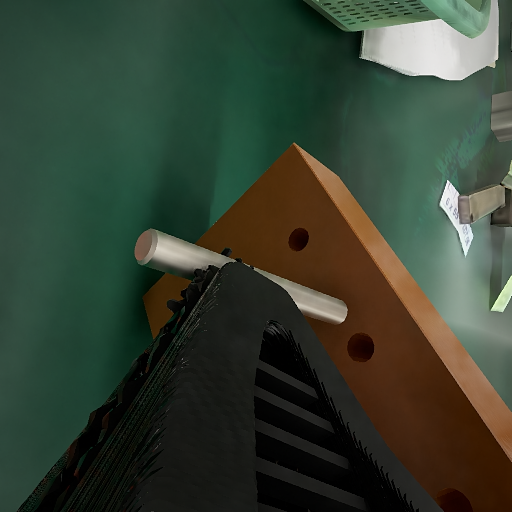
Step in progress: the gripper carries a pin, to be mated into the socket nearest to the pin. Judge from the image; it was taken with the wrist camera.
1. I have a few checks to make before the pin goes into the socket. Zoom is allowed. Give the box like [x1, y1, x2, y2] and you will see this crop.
[250, 250, 410, 410]
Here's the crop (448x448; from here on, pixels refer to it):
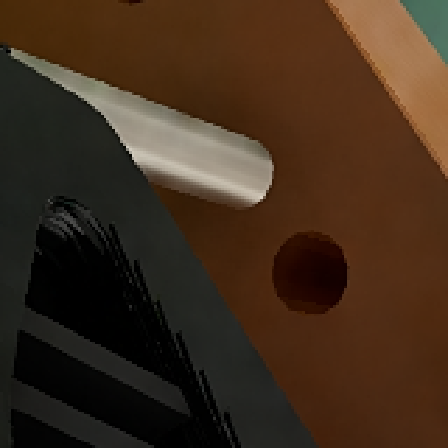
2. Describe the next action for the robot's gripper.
Tilt the pin's rear end 4° towards the camera, pivoting on its leading end. Move the pin 7.0 mm down in the image. Then guide it straight in.
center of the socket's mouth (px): (309, 272)
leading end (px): (246, 175)
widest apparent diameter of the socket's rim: 85 px
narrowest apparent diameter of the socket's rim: 75 px
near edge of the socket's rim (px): (347, 284)
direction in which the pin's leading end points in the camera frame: [0.69, 0.28, 0.67]
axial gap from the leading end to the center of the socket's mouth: 16.0 mm
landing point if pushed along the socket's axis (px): (331, 203)
